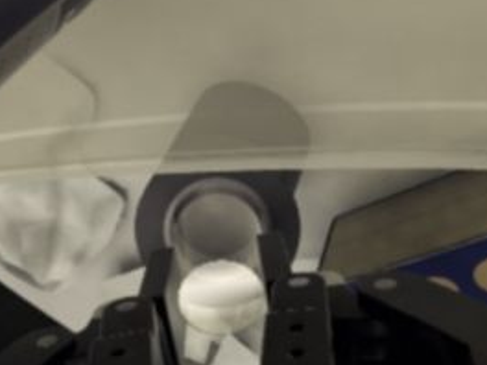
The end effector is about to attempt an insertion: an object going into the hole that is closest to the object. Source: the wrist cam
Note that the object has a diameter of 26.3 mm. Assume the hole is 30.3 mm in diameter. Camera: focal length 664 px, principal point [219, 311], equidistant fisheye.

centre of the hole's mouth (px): [217, 230]
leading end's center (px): [217, 233]
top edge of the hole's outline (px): [217, 183]
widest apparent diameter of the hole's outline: 96 px
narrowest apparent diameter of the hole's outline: 93 px
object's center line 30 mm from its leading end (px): [220, 281]
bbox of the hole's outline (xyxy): [169, 183, 265, 276]
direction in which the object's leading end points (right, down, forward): [-0.03, -0.53, 0.85]

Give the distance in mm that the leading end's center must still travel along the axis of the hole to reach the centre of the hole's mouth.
Unclear from nearly end-on: roughly 0 to 9 mm. A look from the side would help.
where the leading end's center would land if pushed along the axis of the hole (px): [217, 230]

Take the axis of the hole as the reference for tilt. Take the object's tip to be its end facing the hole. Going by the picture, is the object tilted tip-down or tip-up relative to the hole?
tip-up

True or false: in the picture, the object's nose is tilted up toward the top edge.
True
